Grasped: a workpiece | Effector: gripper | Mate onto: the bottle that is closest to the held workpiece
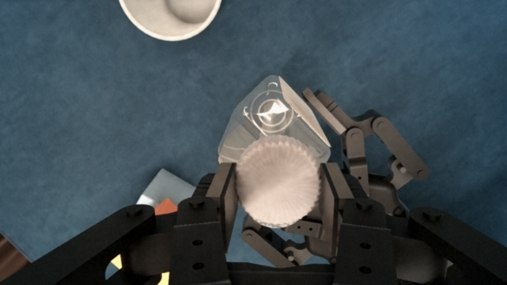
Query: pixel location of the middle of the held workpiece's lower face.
(277, 174)
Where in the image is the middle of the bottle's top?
(276, 200)
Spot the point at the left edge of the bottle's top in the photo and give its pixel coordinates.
(245, 201)
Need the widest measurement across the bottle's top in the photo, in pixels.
63
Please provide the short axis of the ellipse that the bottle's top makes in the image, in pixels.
56
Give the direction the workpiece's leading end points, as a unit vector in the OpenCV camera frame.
[0.06, -0.21, 0.98]
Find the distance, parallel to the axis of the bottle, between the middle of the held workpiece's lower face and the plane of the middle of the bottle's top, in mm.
9.5 mm
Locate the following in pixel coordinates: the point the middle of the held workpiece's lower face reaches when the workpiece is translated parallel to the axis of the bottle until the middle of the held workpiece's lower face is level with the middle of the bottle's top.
(276, 166)
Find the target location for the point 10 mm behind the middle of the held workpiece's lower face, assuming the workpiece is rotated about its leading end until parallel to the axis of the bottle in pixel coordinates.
(277, 183)
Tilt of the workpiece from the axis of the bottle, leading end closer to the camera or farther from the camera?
farther
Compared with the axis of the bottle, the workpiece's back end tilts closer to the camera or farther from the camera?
closer
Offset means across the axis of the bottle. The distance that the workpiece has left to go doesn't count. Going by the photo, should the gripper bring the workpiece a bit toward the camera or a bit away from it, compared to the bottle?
A bit away from the camera, 17.5 mm.
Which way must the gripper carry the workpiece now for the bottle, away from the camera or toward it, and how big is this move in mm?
Away from the camera, 17.5 mm.
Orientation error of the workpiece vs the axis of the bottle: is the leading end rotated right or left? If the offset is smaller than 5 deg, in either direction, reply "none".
none
